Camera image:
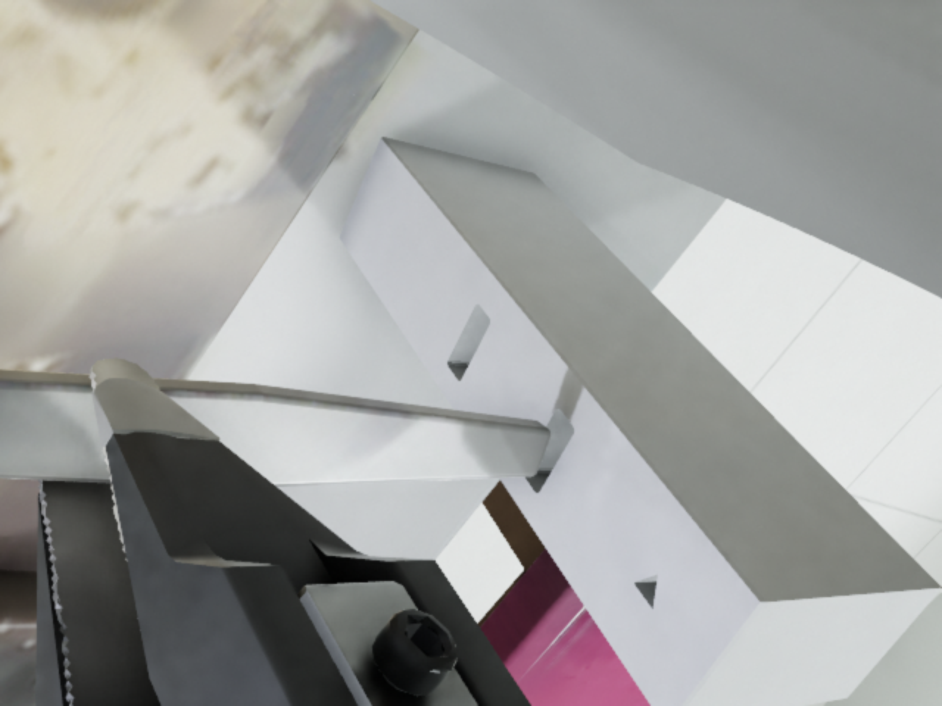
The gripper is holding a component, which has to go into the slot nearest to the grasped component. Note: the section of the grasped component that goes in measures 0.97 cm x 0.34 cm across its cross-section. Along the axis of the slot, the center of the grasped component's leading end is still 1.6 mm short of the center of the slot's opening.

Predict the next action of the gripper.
Twist the component 15° clockwise, as seen from its back end. Then guide it straight in.
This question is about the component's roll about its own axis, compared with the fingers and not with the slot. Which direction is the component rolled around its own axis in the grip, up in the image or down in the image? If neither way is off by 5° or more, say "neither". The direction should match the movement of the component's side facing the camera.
Up
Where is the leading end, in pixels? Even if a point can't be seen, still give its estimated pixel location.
[539, 448]
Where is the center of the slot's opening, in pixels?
[547, 451]
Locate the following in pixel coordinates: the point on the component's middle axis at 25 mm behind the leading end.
[366, 439]
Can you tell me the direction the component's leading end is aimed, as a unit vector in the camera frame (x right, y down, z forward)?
[0.81, 0.09, 0.59]
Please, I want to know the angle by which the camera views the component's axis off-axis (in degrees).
50
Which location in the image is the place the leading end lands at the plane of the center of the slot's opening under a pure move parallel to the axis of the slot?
[548, 449]
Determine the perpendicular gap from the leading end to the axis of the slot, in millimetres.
0.4
